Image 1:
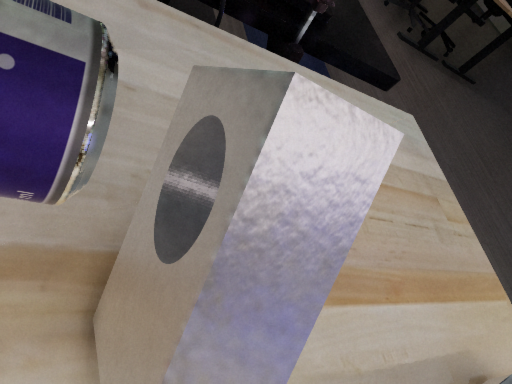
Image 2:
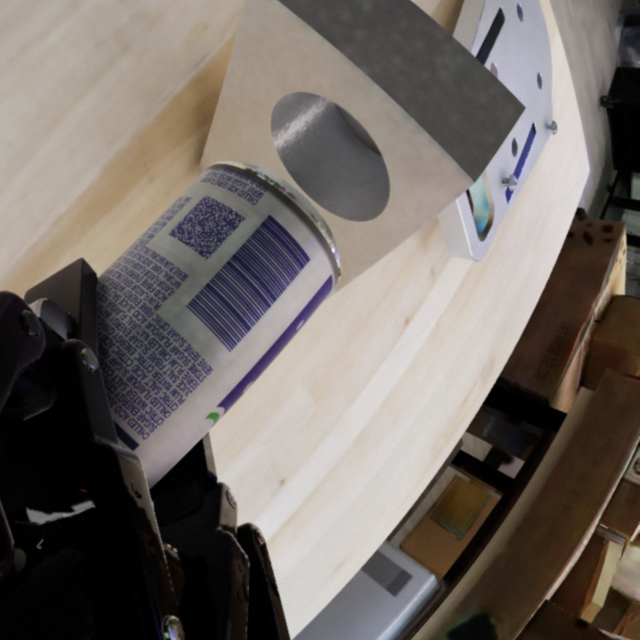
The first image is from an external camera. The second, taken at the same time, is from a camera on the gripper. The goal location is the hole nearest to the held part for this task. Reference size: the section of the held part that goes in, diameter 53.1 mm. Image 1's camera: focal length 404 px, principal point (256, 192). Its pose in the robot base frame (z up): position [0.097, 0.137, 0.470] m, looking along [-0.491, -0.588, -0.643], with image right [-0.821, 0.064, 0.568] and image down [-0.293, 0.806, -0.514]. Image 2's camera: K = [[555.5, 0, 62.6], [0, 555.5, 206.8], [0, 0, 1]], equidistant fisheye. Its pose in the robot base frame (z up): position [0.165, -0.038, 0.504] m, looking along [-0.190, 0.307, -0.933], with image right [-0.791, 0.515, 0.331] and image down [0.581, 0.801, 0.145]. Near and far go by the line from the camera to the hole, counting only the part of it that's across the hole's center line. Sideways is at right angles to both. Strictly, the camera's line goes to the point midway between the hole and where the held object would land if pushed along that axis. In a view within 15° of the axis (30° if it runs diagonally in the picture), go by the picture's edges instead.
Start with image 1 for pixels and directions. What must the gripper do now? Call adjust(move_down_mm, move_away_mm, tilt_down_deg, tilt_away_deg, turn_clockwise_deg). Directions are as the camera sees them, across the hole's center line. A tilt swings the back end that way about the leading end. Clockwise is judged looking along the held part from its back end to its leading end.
adjust(10.7, 6.4, -5, 5, 0)
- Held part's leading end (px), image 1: (93, 119)
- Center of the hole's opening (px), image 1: (185, 187)
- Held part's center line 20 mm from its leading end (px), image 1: (15, 97)
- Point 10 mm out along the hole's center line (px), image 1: (158, 178)
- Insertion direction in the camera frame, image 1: [0.82, 0.29, 0.49]
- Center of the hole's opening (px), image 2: (327, 159)
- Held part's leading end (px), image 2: (280, 217)
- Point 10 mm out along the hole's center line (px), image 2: (310, 175)
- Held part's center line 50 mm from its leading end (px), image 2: (168, 337)
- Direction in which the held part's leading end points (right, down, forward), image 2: [0.72, -0.68, 0.15]
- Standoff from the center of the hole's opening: 36.1 mm
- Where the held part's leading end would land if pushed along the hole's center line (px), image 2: (348, 152)
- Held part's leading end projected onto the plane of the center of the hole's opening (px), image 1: (202, 160)
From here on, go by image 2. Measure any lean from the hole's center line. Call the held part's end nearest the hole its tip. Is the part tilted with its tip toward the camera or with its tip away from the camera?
It's tilted 4° with its tip toward the camera.
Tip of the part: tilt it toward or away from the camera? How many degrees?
Away, 4°
